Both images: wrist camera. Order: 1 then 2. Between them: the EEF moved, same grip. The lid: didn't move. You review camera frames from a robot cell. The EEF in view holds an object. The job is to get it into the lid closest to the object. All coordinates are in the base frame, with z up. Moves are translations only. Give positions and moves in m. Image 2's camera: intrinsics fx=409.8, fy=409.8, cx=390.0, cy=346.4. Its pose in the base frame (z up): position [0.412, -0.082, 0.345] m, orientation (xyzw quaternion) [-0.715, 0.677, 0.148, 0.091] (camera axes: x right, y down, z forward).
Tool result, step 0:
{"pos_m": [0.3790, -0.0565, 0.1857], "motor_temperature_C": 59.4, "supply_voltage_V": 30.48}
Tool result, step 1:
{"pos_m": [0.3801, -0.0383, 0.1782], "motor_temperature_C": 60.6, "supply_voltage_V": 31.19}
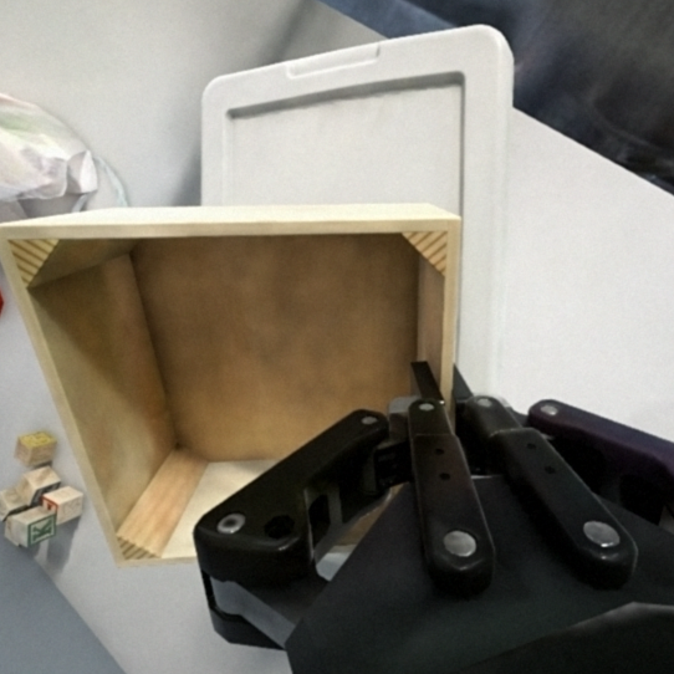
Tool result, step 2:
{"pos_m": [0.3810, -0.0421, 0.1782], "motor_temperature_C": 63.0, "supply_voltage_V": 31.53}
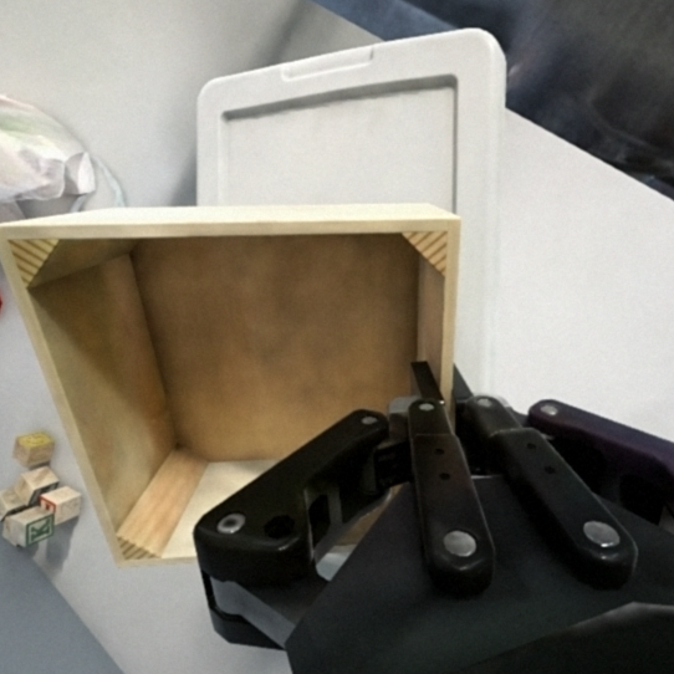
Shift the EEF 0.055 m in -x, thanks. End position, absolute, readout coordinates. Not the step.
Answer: [0.3260, -0.0421, 0.1782]
